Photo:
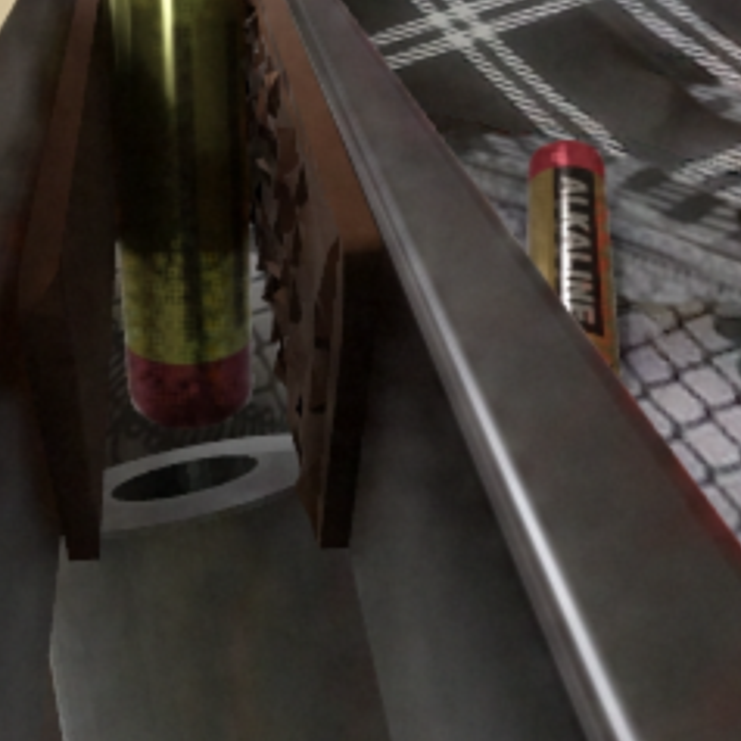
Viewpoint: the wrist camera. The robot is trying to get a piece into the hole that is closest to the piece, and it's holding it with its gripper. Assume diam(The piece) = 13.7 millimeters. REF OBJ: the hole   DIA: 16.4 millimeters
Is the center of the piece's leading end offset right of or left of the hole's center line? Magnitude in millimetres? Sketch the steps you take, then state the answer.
Leading end at [191, 410], hole at [184, 476]
Gap along the axis ≈ 6.7 mm
Pushed straight in, it lands at [204, 472]
Its miss has a component of 20.5 px right
Scale that way ≈ 9.17 px/mm
Offset = 20.5 / 9.17 = 2.2 mm
Answer: 2.2 mm right
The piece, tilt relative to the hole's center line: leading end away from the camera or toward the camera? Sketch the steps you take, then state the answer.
If it were straight, the piece would be seen about 82° from end-on
It's seen about 59° from end-on
Its rear end leans 82 - 59 = 23° toward the camera, so its leading end points away from the camera
Answer: away
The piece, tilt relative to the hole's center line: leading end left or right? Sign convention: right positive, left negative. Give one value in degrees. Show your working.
Leading end at [191, 410]
30 mm back along its center line: [179, 145]
If it were straight, that would be at [138, 148]
The difference has a component of 36.5 px right
At about 9.19 px/mm, that's 36.5 / 9.19 = 4.0 mm
Its rear end leans asin(4.0 / 30) = 8° that way, so its leading end points left
Answer: -8
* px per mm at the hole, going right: 9.2
